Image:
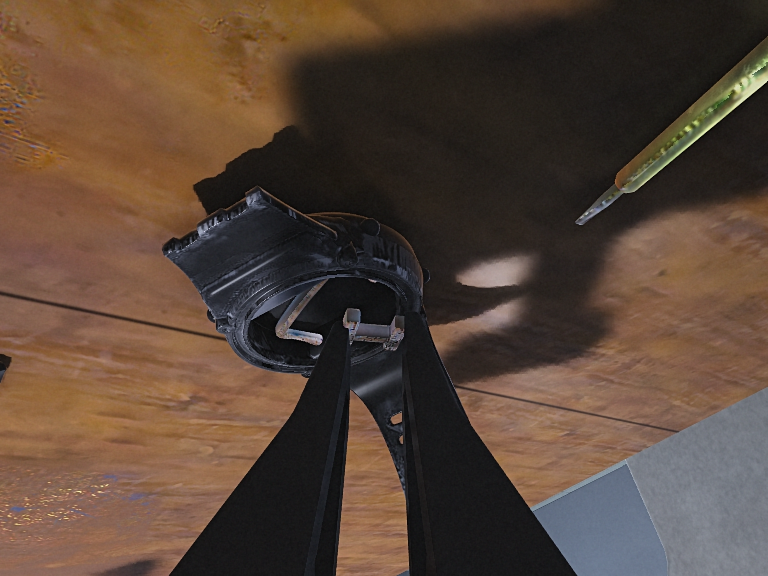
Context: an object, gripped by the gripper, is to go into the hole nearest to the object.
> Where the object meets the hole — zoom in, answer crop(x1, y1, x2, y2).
crop(130, 120, 530, 520)
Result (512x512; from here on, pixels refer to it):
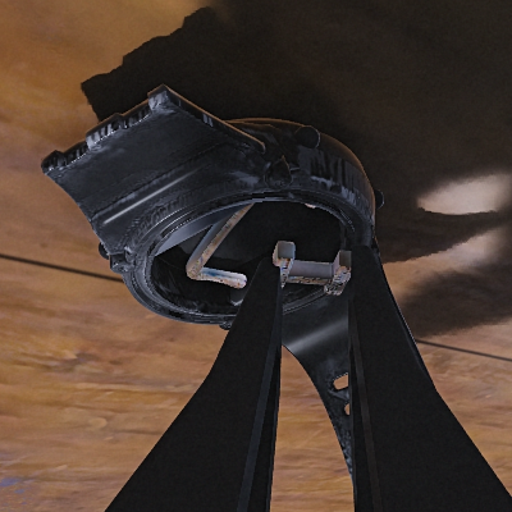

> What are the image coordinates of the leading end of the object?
[310, 260]

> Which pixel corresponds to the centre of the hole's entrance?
[252, 261]

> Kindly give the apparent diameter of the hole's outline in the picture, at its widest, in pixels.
202 px

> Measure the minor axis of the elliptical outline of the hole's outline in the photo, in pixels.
106 px

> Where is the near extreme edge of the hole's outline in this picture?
[235, 205]

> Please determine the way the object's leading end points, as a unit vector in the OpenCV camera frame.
[0.01, -0.87, 0.49]

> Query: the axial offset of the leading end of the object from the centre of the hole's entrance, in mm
3.1 mm

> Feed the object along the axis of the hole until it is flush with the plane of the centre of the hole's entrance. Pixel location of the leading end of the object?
[306, 246]

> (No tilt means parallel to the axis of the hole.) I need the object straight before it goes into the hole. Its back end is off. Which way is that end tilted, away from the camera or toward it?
Away from the camera.

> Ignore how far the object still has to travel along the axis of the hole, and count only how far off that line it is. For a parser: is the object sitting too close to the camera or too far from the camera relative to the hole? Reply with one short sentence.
It is too close to the camera.

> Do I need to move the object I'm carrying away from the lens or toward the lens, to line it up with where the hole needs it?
I need to move it away from the lens.
